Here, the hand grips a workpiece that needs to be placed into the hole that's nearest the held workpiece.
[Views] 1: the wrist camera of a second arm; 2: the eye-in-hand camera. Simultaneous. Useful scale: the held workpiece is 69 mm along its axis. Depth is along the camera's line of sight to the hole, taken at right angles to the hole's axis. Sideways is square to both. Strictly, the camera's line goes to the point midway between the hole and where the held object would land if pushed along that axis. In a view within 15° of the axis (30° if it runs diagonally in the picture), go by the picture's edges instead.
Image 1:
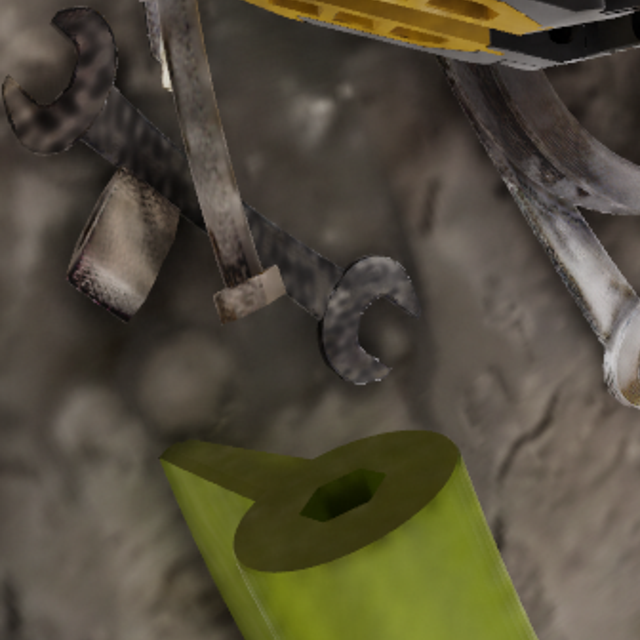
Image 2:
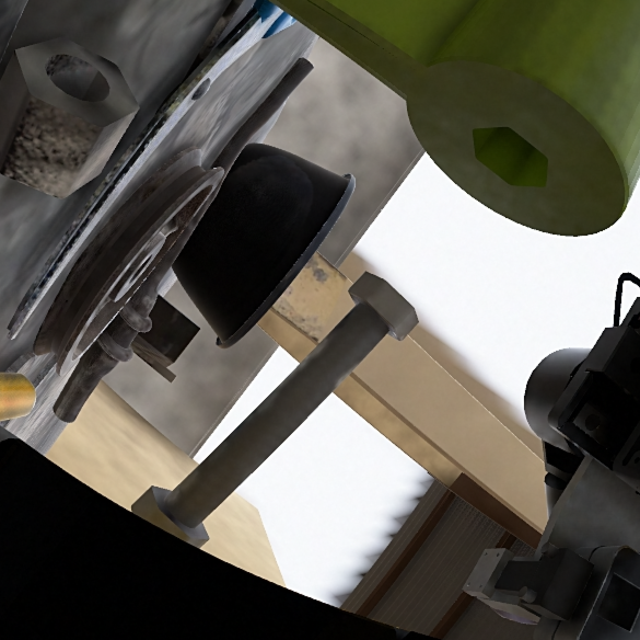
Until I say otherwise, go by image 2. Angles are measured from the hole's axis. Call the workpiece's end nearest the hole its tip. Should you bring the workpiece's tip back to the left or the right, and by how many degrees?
The left, 7.2°
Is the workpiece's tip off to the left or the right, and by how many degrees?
The right, 7.2°
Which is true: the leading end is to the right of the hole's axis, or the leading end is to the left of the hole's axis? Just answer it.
left
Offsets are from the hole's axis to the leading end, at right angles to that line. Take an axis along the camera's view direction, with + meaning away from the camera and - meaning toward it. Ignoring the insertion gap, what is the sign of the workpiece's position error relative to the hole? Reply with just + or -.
+
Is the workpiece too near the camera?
No
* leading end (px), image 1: [254, 308]
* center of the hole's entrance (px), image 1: [342, 494]
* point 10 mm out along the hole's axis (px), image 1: [318, 431]
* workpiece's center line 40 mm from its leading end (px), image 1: [179, 20]
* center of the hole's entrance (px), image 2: [509, 158]
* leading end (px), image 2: [392, 296]
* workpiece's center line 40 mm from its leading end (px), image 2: [201, 493]
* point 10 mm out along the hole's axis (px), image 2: [479, 204]
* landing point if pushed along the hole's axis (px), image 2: [490, 153]
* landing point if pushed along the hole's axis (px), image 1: [322, 500]
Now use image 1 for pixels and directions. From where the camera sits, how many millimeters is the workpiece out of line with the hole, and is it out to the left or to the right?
3.5 mm, to the left
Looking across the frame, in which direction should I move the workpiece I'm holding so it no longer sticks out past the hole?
To the right.
